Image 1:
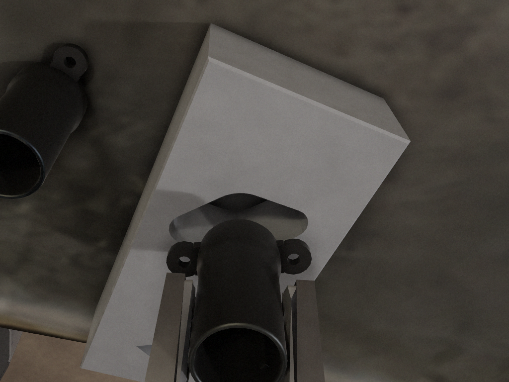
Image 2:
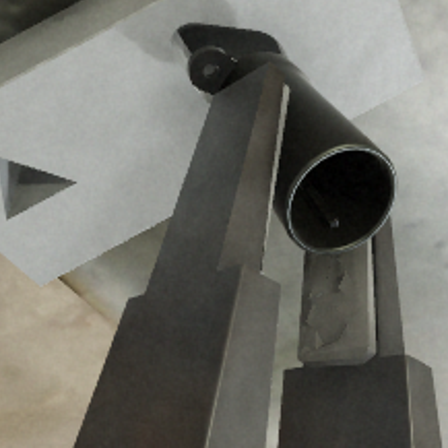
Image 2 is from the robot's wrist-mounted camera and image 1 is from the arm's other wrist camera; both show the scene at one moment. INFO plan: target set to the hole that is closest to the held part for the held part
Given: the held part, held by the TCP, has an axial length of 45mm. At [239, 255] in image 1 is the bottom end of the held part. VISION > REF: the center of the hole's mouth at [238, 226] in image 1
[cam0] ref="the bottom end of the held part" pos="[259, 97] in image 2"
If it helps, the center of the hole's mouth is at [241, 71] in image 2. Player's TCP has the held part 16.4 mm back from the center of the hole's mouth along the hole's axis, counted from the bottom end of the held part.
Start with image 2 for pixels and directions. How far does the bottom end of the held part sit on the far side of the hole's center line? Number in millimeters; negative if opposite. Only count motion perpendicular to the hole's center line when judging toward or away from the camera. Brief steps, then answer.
Image 2: leading end at [259, 97], hole at [241, 71]
Image 1: leading end at [239, 255], hole at [238, 226]
Let g be the gap along the axis, d the offset away from image 2's camera, and s the offset to the right in image 2
s ≈ 1.7 mm
In image 2 it looks 7.6 mm out along the axis: 0.53 g + 0.85 d - 0.01 s = 7.6
In image 1 it looks -0.2 mm across the axis (right is positive): 0.85 d + 0.52 s = -0.2
Solving: g = 16.4 mm, d = -1.3 mm
So: -1.3

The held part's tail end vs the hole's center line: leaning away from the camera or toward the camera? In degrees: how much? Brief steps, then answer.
Leading end at [259, 97]
30 mm back along its center line: [308, 157]
If it were straight, that would be at [294, 179]
The difference has a component of 12.8 px toward the camera
At about 3.82 px/mm, that's 12.8 / 3.82 = 3.4 mm
Its tail end leans asin(3.4 / 30) = 7° that way, so its leading end points away from the camera
So: Toward, 7°

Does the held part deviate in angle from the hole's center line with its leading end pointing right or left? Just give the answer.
Left

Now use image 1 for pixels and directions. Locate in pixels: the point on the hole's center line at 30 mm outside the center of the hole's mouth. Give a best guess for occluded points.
[241, 293]

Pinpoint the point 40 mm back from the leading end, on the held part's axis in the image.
[237, 348]

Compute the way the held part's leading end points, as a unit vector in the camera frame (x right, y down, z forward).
[-0.02, -0.41, 0.91]

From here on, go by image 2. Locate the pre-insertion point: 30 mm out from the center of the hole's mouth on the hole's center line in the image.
[268, 137]

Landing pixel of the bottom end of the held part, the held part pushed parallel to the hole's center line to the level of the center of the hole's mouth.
[245, 65]

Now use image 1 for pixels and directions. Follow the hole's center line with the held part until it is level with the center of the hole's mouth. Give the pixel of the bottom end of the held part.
[237, 221]
